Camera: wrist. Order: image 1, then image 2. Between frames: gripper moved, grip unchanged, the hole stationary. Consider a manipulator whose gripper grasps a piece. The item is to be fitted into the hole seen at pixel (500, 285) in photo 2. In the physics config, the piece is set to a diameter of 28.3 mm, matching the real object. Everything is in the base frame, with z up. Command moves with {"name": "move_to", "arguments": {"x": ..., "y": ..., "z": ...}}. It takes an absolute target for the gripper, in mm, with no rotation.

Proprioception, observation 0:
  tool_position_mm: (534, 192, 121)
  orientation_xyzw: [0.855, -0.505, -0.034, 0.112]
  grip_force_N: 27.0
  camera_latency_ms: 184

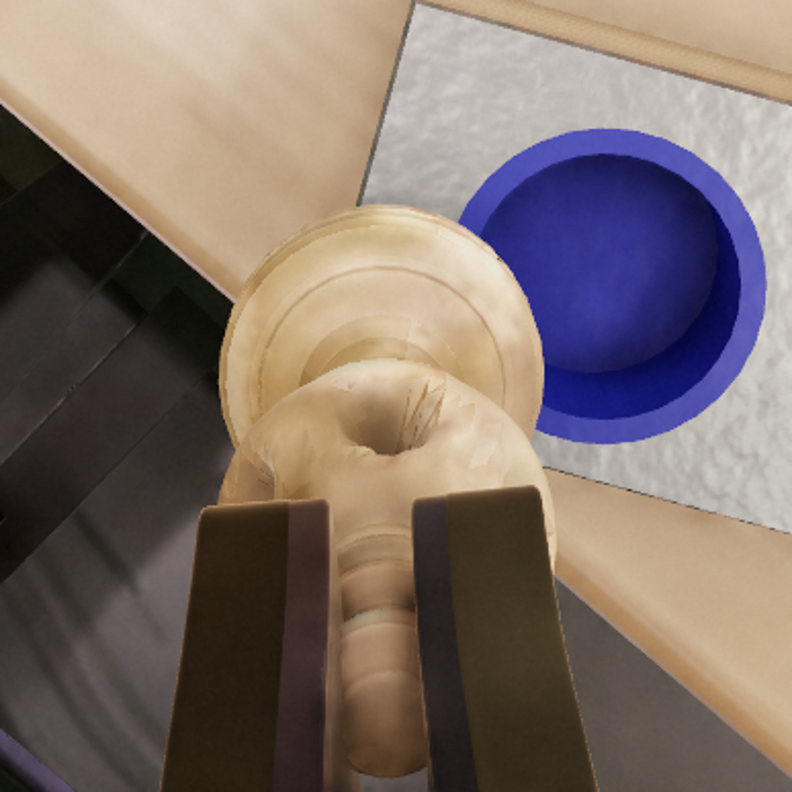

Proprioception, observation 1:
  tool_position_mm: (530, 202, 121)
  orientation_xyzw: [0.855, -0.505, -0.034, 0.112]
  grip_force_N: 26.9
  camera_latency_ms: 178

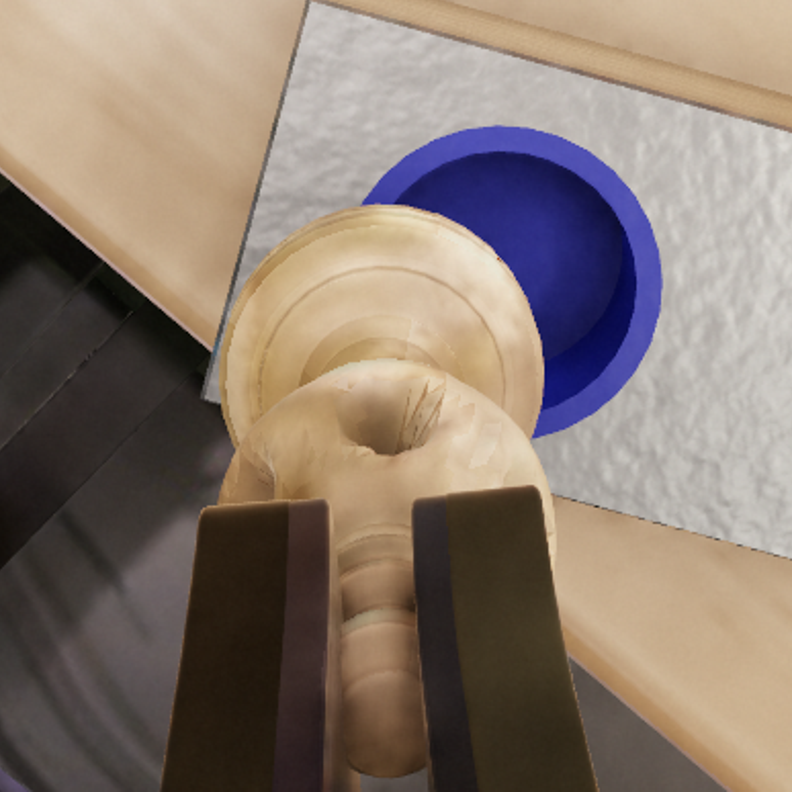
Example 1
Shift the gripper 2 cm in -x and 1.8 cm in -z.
{"name": "move_to", "arguments": {"x": 510, "y": 202, "z": 103}}

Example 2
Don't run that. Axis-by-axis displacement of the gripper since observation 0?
(-4, 10, 0)

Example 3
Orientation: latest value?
[0.855, -0.505, -0.034, 0.112]
